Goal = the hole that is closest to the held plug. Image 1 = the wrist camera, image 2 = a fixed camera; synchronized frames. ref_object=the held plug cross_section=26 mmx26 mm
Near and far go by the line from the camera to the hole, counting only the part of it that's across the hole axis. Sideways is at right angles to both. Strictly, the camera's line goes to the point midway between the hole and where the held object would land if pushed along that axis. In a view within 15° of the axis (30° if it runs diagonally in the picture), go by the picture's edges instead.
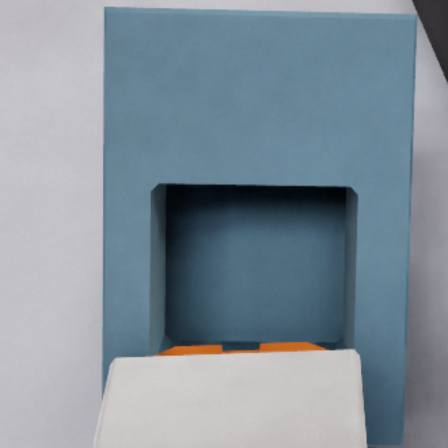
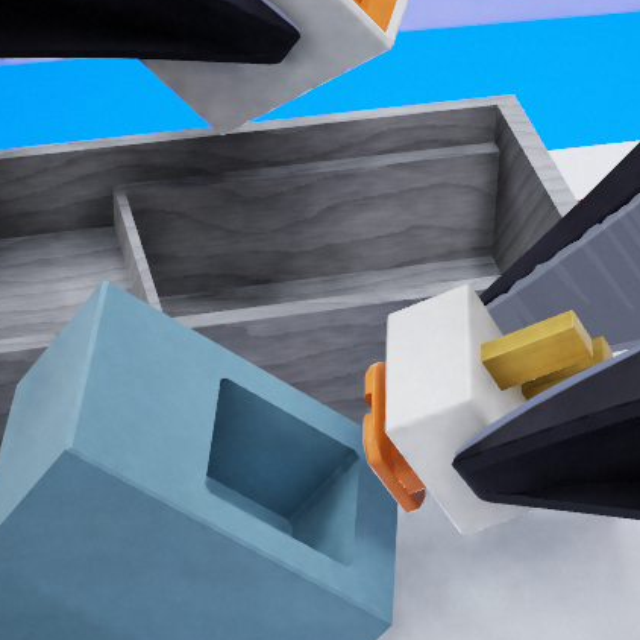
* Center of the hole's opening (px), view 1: (253, 286)
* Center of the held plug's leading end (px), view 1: (245, 390)
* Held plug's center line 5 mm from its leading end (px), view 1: (243, 424)
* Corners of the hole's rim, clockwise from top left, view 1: (150, 183), (358, 186), (352, 387), (149, 385)
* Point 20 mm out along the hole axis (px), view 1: (249, 332)
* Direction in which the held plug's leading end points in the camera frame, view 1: [-0.02, -0.52, 0.86]
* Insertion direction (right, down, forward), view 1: [-0.04, -0.09, 1.00]
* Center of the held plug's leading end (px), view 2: (386, 439)
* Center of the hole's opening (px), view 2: (285, 470)
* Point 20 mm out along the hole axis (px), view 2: (360, 392)
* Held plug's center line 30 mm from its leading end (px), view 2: (564, 373)
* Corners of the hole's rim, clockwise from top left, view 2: (221, 374), (360, 453), (352, 569), (204, 489)
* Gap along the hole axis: 15 mm
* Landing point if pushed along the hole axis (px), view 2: (330, 497)
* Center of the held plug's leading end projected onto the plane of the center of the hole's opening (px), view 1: (248, 349)

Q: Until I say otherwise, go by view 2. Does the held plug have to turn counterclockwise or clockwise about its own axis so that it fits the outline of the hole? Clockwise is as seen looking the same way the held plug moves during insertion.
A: Clockwise

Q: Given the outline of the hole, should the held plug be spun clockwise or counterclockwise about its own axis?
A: Clockwise

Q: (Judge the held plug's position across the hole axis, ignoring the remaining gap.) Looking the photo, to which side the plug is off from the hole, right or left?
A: Right

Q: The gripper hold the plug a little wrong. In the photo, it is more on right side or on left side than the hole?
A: Right side
